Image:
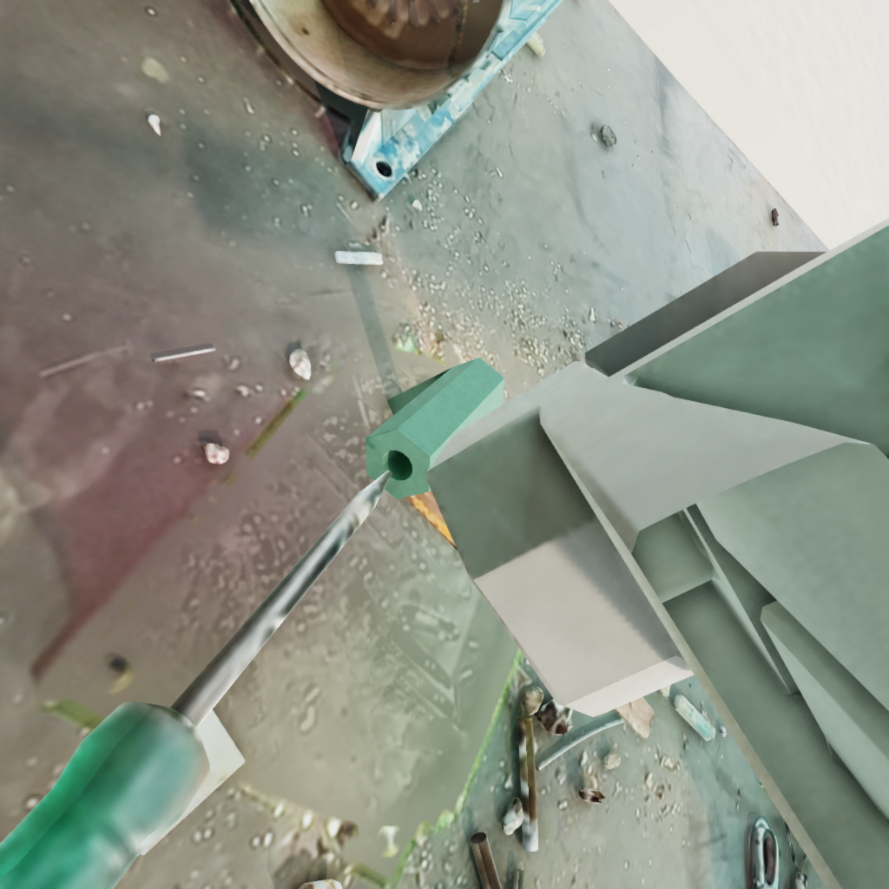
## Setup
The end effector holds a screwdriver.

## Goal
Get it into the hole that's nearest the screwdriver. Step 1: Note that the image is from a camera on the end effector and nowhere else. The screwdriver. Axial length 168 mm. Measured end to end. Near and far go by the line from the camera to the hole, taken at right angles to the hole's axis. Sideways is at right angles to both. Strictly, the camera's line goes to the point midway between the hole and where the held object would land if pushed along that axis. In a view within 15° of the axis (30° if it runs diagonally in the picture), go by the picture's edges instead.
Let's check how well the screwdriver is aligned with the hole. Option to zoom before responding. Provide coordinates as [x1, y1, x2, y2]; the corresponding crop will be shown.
[300, 400, 420, 520]
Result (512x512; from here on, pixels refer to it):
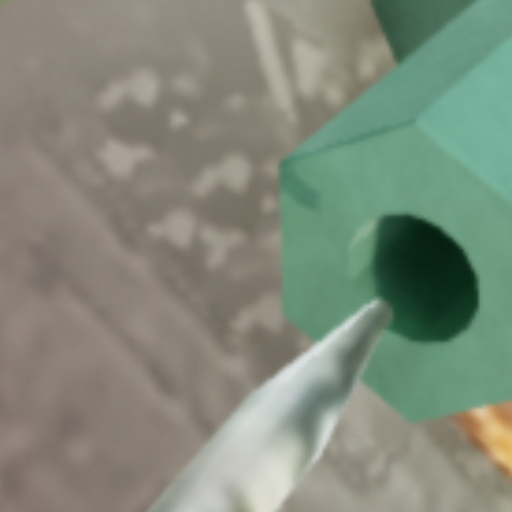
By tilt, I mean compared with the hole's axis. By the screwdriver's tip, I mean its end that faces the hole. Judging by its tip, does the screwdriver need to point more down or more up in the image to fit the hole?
down
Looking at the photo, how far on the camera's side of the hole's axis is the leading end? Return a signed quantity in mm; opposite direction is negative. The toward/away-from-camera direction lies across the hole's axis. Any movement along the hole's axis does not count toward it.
-0.2
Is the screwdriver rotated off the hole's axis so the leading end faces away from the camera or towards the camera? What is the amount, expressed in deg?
away, 2.8°
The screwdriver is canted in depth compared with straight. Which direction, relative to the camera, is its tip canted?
Away from the camera
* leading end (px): [381, 310]
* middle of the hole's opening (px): [412, 279]
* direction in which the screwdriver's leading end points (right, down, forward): [0.33, -0.45, 0.83]
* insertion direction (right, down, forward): [0.40, -0.43, 0.81]
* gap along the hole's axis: 4.0 mm
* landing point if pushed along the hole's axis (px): [411, 281]
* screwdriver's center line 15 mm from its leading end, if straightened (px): [258, 431]
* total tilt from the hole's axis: 4.5°
